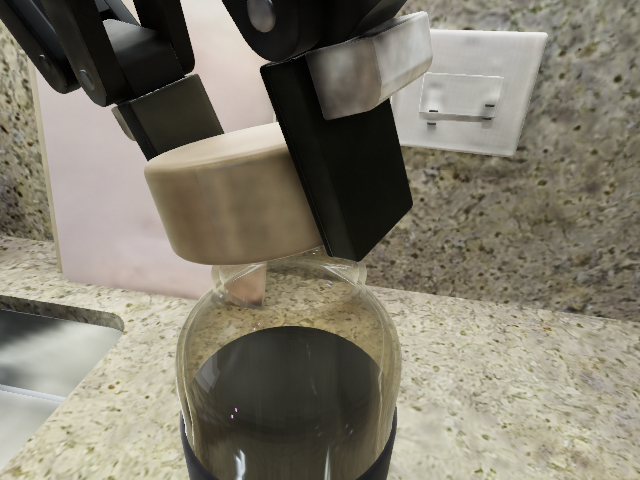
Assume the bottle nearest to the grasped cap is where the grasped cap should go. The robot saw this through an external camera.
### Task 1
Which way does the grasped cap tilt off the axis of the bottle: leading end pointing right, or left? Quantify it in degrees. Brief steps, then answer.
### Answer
Leading end at [276, 221]
20 mm back along its center line: [255, 140]
If it were straight, that would be at [274, 141]
The difference has a component of 19.2 px left
At about 4.47 px/mm, that's 19.2 / 4.47 = 4.3 mm
Its tail end leans asin(4.3 / 20) = 12° that way, so its leading end points right
Final answer: Right, 12 degrees
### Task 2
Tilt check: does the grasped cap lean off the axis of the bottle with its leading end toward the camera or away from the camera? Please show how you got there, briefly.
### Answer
If it were straight, the grasped cap would be seen about 64° from end-on
It's seen about 72° from end-on
Its tail end leans 72 - 64 = 8° away from the camera, so its leading end points toward the camera
Final answer: Toward
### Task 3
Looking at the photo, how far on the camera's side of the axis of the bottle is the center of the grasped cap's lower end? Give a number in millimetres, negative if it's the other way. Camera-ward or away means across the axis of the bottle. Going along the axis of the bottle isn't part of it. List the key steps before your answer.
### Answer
Leading end at [276, 221], bottle at [290, 265]
Gap along the axis ≈ 13.8 mm
Pushed straight on, it lands at [277, 268]
Its miss has a component of 2.4 px toward the camera
Scale that way ≈ 2.05 px/mm
Offset = 2.4 / 2.05 = 1.2 mm
Final answer: 1.2
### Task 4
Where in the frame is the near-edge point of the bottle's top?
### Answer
[292, 316]
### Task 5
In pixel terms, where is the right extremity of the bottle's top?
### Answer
[366, 264]
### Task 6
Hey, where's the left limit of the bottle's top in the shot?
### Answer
[211, 267]
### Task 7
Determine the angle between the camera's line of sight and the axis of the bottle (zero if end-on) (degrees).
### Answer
57 degrees
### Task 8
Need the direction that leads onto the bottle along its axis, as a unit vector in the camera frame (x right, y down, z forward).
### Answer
[-0.04, 0.87, 0.48]
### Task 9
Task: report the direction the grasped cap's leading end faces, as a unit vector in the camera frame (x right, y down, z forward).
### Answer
[0.19, 0.91, 0.38]
